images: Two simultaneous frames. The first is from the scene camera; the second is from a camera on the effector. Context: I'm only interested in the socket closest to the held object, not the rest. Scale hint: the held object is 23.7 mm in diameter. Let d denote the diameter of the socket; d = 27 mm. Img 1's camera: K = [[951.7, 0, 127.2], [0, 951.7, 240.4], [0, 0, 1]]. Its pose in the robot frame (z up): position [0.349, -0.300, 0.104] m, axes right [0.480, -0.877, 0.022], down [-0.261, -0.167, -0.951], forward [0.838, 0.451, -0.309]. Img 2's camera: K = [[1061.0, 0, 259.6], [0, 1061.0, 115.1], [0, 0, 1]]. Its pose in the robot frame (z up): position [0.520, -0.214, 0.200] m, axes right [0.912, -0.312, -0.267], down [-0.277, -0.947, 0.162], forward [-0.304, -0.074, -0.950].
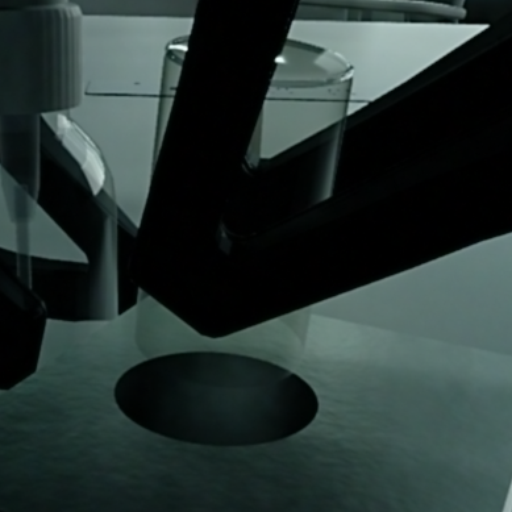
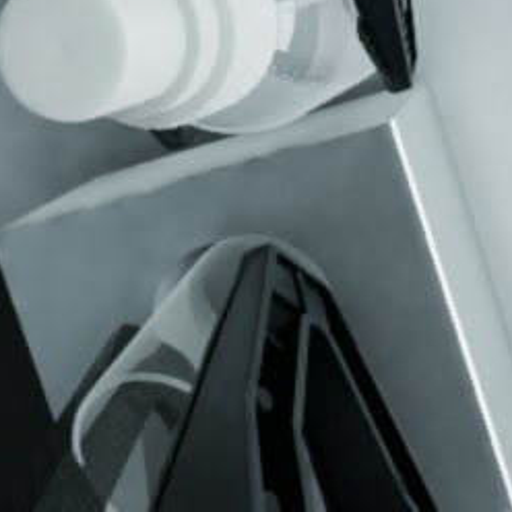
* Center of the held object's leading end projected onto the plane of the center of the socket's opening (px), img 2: (268, 296)
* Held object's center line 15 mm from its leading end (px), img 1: (232, 243)
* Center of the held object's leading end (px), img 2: (261, 306)
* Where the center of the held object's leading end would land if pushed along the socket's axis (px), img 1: (216, 368)
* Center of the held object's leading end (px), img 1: (218, 339)
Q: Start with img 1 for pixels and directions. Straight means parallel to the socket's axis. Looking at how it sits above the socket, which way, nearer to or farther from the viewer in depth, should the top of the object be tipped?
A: Away from the viewer
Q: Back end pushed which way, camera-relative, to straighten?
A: Away from the camera.
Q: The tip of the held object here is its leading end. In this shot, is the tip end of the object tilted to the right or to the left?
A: It's tilted to the left.
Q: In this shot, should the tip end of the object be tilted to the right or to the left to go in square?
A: It should be tilted to the right.
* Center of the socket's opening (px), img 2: (232, 324)
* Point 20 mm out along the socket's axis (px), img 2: (191, 374)
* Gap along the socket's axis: 0.45 cm
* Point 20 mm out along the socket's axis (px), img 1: (223, 252)
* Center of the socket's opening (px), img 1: (215, 394)
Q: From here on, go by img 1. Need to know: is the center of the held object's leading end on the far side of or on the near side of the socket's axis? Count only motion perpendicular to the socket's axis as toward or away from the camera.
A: Far side
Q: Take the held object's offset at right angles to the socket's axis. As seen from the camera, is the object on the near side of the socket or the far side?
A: far
